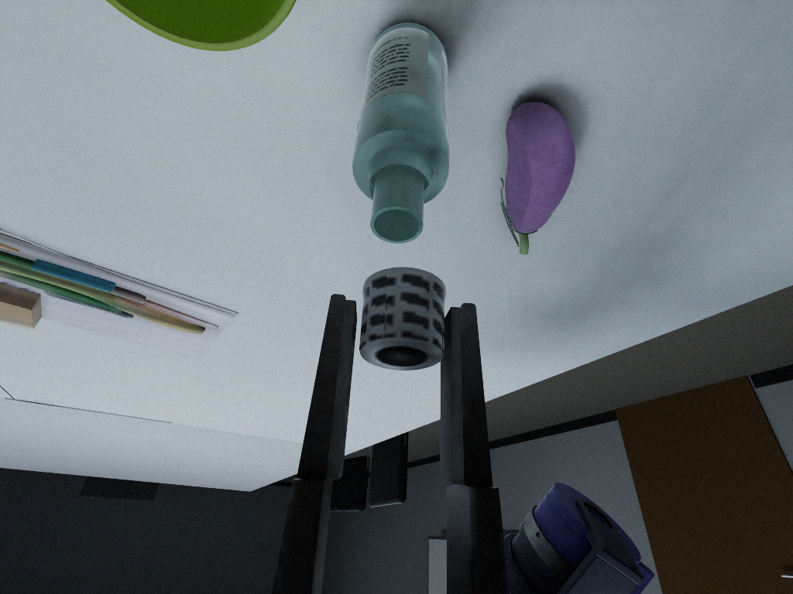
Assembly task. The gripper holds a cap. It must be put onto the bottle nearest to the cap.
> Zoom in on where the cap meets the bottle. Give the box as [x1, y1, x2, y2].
[290, 180, 510, 400]
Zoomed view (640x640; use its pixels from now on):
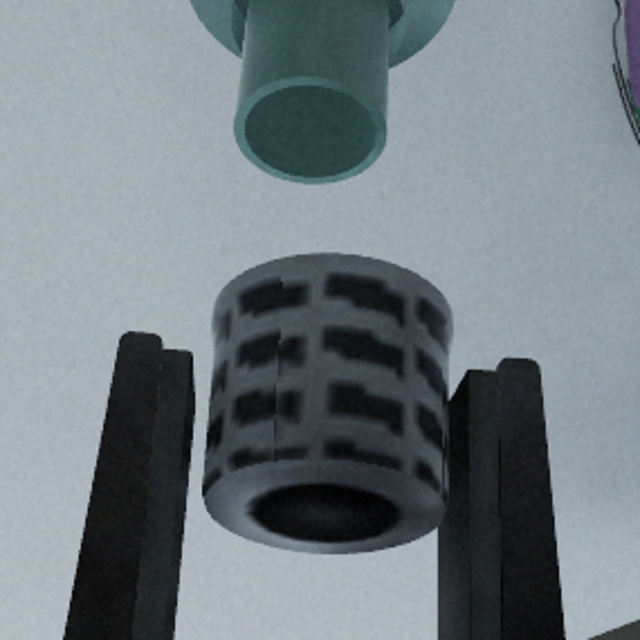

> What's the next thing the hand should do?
Move the cap 4.0 mm left and 1.8 mm farther from the camera. Then guide it straight on.
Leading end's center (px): (332, 323)
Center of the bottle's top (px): (310, 133)
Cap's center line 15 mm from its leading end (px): (327, 442)
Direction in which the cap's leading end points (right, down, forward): [0.05, -0.85, 0.52]
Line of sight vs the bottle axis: 47°
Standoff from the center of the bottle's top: 30.4 mm
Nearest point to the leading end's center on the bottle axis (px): (297, 330)
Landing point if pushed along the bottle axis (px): (341, 125)
